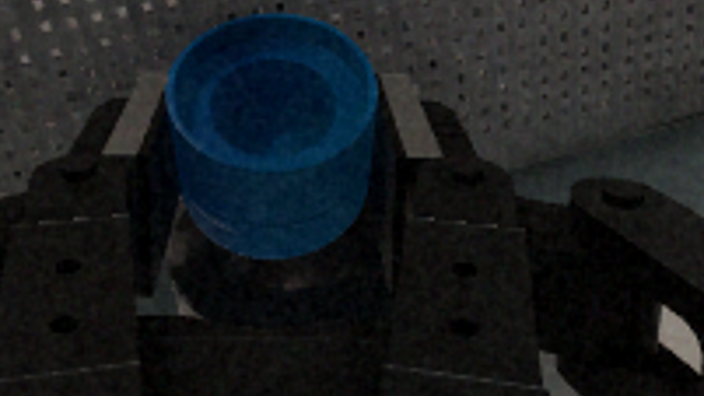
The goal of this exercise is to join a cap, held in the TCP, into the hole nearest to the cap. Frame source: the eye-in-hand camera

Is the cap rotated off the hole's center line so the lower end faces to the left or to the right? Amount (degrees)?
left, 6 degrees
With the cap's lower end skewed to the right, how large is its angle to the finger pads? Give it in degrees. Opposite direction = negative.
+1
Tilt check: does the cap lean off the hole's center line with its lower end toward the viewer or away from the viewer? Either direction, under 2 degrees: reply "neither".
away
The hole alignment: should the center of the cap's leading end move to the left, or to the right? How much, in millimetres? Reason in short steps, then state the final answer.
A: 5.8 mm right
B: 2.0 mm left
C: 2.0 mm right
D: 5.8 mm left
Lower end at (275, 180), hole at (316, 222)
Gap along the axis ≈ 13.3 mm
Pushed straight in, it lands at (288, 241)
Its miss has a component of 31.7 px to the left
Scale that way ≈ 5.44 px/mm
Offset = 31.7 / 5.44 = 5.8 mm
Final answer: A
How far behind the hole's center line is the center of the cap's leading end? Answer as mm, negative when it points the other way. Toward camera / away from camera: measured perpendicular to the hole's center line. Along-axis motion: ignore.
-3.6
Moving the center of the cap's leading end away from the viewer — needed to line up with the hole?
yes
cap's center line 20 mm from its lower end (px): (273, 103)
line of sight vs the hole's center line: 53 degrees
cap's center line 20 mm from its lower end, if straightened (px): (256, 80)
